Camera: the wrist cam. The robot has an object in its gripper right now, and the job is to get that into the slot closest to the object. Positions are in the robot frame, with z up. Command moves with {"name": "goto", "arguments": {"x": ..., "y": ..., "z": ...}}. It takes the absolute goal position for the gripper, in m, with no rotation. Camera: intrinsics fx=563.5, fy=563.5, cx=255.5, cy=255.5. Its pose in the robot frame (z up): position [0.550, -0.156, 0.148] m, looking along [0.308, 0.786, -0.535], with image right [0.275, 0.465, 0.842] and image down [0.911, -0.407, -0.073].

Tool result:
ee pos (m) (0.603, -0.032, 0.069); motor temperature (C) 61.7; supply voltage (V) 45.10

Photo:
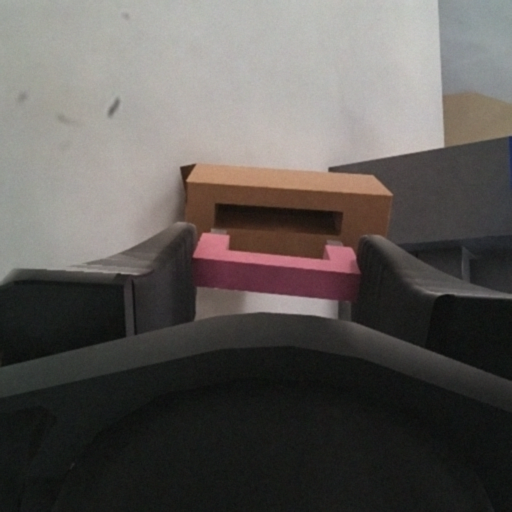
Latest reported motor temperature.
61.7 C
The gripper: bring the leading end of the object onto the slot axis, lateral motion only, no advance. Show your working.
Now at (0.603, -0.032, 0.069)
Move by (-0.001, 0.001, 0.002)
x: 0.603 - 0.001 = 0.602
y: -0.032 + 0.001 = -0.031
z: 0.069 + 0.002 = 0.071
So: {"name": "goto", "arguments": {"x": 0.602, "y": -0.031, "z": 0.071}}
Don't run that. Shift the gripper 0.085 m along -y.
{"name": "goto", "arguments": {"x": 0.603, "y": -0.117, "z": 0.069}}
